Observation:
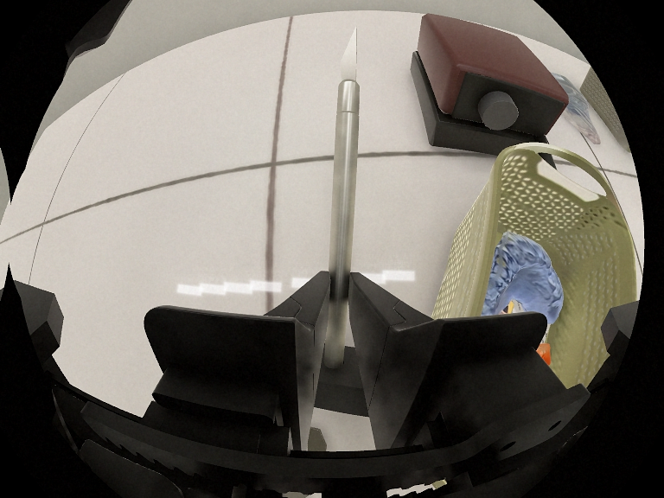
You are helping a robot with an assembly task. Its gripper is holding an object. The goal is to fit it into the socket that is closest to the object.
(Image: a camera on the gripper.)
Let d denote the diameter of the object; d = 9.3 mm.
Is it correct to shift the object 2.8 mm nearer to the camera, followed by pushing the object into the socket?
Not yet. That move goes the wrong way. Move the object 2.8 mm further from the camera. Then slide it straight in.
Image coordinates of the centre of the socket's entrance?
[333, 361]
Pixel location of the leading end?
[333, 364]
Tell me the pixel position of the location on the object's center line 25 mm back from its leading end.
[336, 321]
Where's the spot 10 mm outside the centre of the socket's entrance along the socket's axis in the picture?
[334, 345]
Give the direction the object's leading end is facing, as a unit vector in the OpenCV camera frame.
[-0.05, 0.98, 0.21]
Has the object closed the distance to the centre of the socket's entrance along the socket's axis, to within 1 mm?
Yes
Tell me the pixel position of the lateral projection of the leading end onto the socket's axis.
[333, 361]
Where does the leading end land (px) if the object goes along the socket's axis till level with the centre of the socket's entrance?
[333, 364]
